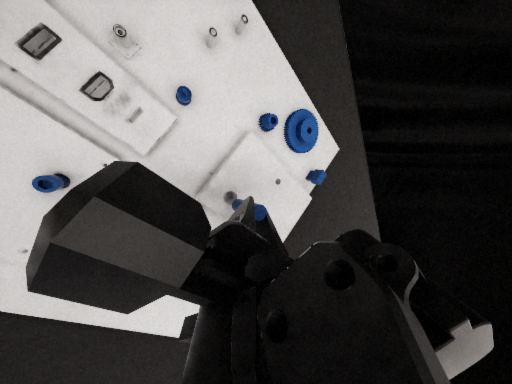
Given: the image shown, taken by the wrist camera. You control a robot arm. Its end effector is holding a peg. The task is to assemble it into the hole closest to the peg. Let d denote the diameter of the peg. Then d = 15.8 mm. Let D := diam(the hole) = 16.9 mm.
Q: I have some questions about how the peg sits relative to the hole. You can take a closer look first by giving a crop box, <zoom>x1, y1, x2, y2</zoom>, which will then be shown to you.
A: <zoom>180, 160, 280, 260</zoom>
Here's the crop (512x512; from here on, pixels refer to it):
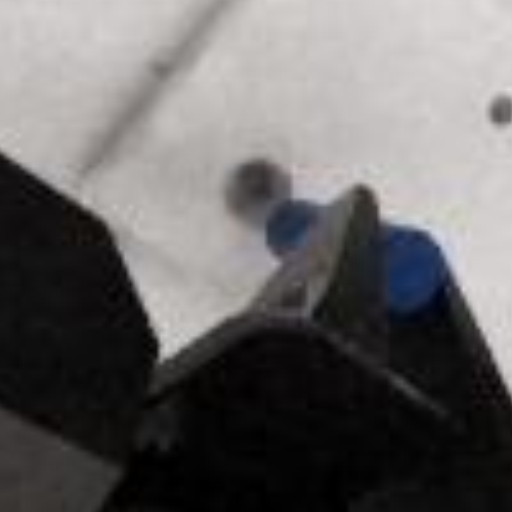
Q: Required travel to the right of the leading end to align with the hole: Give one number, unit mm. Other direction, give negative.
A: -4.3
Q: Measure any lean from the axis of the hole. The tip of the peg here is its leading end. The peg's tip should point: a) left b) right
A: b
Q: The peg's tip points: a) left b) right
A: a
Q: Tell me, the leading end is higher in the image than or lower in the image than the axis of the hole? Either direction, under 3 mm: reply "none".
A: Lower
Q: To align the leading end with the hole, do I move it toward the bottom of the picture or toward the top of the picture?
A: Up
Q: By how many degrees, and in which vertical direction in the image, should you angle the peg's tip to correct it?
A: 6.2° up
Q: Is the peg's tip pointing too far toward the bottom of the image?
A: Yes
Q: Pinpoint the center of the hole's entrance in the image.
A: [259, 194]
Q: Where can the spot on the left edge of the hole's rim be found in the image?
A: [225, 198]
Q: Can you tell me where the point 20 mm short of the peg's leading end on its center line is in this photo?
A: [335, 245]
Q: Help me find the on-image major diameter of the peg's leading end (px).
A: 68 px
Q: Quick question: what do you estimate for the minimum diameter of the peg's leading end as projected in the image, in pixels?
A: 61 px
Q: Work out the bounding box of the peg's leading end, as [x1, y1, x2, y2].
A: [264, 198, 326, 265]
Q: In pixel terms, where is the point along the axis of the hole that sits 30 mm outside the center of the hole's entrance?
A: [306, 224]
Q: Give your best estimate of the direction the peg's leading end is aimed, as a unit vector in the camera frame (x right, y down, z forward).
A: [-0.51, -0.07, 0.86]
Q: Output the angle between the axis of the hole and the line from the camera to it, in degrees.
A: 23.0°
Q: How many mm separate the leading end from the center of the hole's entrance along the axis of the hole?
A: Hard to tell from this far: probably 4 to 25 mm. A closer look would settle it.
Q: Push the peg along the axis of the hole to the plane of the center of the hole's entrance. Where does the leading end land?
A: [276, 218]
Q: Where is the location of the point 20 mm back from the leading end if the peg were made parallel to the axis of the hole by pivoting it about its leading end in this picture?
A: [331, 256]
